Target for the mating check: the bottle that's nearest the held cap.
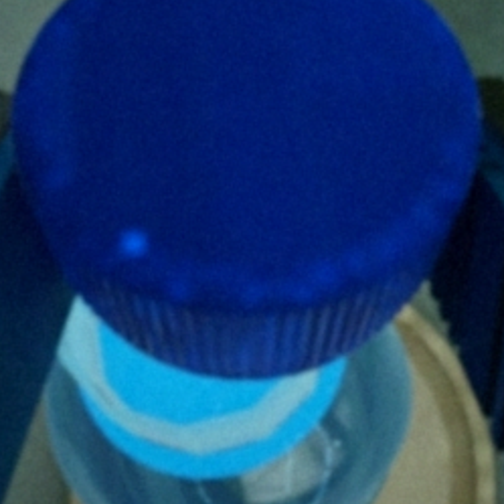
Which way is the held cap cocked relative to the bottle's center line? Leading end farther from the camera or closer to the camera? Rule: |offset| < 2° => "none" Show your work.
If it were straight, the held cap would be seen about 26° from end-on
It's seen about 30° from end-on
Its tail end leans 30 - 26 = 4° farther from the camera, so its leading end points closer to the camera
Answer: Closer

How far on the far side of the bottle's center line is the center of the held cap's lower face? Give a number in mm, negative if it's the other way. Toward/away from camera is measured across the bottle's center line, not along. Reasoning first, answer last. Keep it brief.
Leading end at (247, 201), bottle at (191, 290)
Gap along the axis ≈ 15.4 mm
Pushed straight on, it lands at (255, 252)
Its miss has a component of 17.5 px farther from the camera
Scale that way ≈ 7.32 px/mm
Offset = 17.5 / 7.32 = 2.4 mm
Answer: 2.4

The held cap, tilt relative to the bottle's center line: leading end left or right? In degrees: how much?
Left, 5°
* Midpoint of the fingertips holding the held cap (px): (248, 180)
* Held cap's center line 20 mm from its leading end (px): (247, 85)
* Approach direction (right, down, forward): [0.05, 0.43, 0.90]
